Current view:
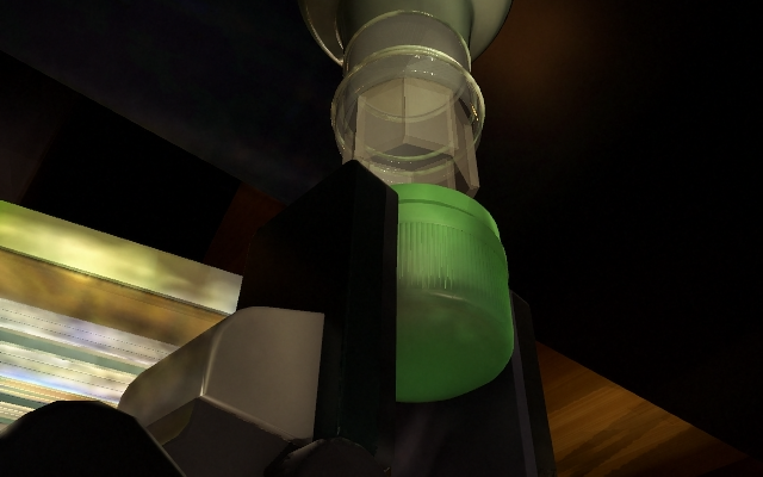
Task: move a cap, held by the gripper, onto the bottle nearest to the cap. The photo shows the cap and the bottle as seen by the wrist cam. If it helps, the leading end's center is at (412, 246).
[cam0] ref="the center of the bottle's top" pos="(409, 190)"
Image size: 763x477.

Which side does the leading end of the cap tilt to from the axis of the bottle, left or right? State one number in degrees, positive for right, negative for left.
0

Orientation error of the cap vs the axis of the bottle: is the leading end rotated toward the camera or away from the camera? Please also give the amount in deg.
toward, 1°

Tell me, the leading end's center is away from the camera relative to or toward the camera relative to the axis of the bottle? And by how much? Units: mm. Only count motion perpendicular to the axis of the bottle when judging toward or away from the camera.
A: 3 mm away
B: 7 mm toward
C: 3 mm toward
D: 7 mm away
A

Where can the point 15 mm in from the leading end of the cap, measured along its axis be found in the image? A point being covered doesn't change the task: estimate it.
(413, 332)

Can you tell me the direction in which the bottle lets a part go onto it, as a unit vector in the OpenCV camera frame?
[0.01, -0.72, 0.69]

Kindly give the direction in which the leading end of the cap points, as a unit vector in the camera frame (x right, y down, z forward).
[0.02, -0.74, 0.68]

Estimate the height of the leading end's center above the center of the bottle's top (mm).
8 mm

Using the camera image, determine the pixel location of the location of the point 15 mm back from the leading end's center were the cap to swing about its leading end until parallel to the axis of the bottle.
(414, 331)

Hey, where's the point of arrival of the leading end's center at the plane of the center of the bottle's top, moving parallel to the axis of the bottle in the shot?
(411, 205)

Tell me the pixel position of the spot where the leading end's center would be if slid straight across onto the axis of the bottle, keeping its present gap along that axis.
(410, 231)
